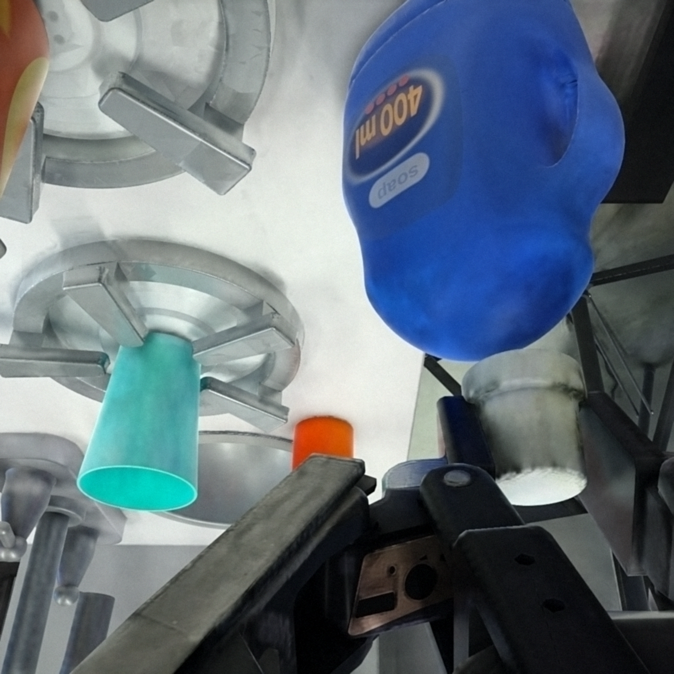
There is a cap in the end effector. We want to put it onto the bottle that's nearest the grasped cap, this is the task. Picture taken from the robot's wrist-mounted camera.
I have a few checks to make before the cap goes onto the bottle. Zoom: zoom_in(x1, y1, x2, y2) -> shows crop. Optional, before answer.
zoom_in(360, 250, 650, 540)
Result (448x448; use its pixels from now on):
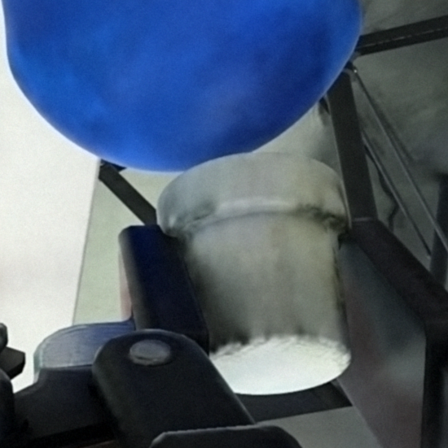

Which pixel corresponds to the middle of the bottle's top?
[204, 144]

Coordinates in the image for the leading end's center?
[248, 199]

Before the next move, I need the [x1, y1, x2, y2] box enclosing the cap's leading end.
[155, 150, 343, 241]

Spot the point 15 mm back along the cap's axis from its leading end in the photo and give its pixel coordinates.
[262, 297]

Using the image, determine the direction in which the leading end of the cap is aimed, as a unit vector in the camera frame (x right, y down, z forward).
[0.01, -0.84, 0.55]

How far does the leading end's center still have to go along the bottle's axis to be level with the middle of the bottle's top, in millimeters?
10 mm

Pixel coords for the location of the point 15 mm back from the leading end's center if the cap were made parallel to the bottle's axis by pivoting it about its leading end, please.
[262, 297]

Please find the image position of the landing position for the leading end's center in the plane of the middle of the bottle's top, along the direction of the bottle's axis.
[240, 140]

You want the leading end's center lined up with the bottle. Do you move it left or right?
left

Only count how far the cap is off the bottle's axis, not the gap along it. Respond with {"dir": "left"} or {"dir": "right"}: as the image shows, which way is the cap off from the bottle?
{"dir": "right"}

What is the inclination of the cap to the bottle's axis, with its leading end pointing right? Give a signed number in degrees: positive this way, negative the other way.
0

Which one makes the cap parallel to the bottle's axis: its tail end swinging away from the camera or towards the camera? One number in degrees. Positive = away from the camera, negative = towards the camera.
-1

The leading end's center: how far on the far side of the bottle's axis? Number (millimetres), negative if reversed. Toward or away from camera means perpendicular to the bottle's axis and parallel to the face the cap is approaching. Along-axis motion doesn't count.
0

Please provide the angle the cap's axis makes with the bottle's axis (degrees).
1
